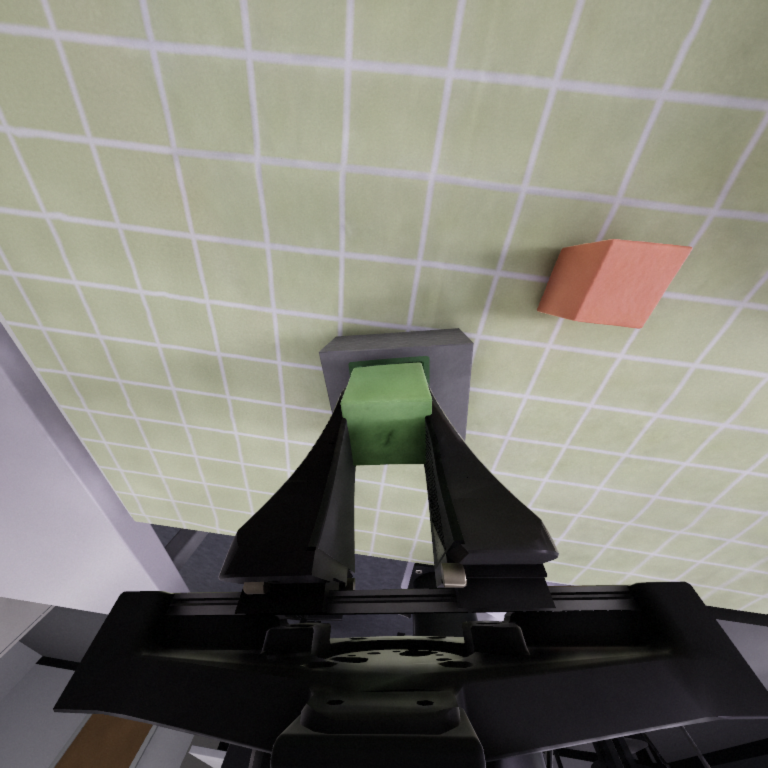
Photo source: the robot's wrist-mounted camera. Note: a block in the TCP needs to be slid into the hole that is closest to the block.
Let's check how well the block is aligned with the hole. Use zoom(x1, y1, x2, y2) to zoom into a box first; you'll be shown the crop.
zoom(320, 290, 470, 440)
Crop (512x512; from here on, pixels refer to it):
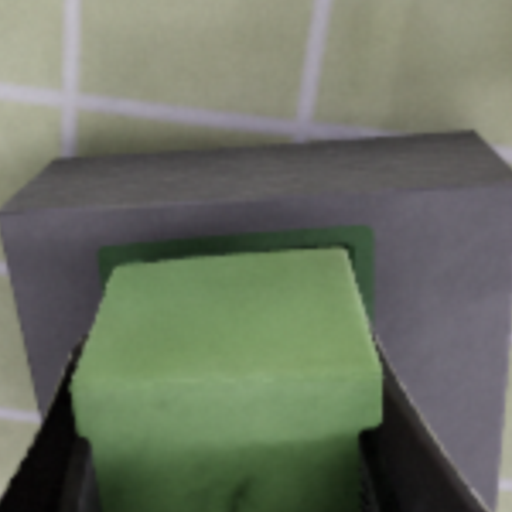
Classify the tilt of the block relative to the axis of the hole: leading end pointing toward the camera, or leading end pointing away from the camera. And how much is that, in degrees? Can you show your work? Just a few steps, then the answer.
Leading end at [233, 356]
30 mm back along its center line: [232, 471]
If it were straight, that would be at [217, 471]
The difference has a component of 2.2 px toward the camera
At about 6.57 px/mm, that's 2.2 / 6.57 = 0.3 mm
Its tail end leans asin(0.3 / 30) = 1° that way, so its leading end points away from the camera
Answer: away, 1°
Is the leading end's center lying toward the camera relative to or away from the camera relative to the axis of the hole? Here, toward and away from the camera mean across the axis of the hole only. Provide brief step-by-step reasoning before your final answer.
Leading end at [233, 356], hole at [239, 356]
Gap along the axis ≈ 12.0 mm
Pushed straight in, it lands at [238, 323]
Its miss has a component of 32.3 px toward the camera
Scale that way ≈ 5.1 px/mm
Offset = 32.3 / 5.1 = 6.3 mm
Answer: toward
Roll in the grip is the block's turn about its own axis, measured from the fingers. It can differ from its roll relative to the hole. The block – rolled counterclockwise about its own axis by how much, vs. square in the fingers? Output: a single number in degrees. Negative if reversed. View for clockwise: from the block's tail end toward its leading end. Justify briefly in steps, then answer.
Across its leading end, its midline runs from [122, 361] to [346, 351]
Square in the fingers, that would run from [123, 362] to [346, 350]
So it's rolled about 1° clockwise
Answer: -1
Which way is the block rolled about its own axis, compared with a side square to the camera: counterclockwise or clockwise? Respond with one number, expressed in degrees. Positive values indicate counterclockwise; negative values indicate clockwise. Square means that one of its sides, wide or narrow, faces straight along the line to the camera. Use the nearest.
+3
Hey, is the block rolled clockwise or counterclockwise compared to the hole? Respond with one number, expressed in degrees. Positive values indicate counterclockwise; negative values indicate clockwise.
-1
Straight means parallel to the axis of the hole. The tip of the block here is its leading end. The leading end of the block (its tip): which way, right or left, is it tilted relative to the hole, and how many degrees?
Left, 4°
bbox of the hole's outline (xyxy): [110, 243, 357, 452]
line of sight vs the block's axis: 28°
